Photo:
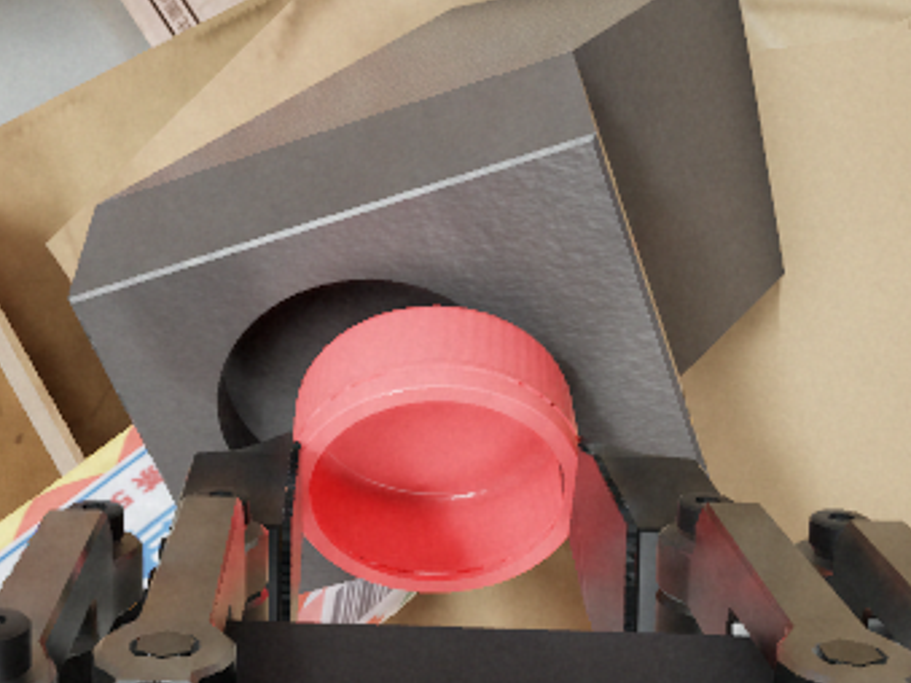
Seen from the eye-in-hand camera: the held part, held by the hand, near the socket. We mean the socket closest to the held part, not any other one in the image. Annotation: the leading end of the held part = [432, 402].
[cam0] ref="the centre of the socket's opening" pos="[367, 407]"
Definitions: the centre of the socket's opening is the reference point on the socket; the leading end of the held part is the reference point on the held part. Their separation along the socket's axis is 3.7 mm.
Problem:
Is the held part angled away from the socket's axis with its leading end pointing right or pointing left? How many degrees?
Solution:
1° right

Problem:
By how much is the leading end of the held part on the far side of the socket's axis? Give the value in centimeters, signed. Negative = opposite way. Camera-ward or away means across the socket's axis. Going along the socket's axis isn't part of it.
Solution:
-0.32

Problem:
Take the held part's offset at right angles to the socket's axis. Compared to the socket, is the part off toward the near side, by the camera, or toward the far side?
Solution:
Toward the near side, 3.2 mm.

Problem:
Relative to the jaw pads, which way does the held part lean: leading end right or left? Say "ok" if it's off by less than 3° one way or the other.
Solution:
ok

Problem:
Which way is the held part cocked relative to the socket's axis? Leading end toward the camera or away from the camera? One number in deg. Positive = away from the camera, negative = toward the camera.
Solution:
-7

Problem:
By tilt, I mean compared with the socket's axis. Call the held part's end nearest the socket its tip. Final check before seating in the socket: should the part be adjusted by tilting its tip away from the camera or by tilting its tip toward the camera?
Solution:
It should be adjusted by tilting its tip 7° away from the camera.

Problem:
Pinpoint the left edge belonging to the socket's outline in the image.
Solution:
[217, 411]

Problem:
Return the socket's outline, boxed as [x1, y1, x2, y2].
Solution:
[217, 279, 517, 524]

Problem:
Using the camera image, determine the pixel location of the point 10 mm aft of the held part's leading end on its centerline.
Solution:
[435, 453]

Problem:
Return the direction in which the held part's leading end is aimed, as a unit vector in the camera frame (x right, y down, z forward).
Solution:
[0.02, -0.56, 0.83]

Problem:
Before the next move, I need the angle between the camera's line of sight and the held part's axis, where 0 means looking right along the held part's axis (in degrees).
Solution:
44

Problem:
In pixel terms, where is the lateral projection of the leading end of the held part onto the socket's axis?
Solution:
[367, 422]

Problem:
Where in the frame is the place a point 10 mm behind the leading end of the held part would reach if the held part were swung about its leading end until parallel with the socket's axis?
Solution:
[435, 446]
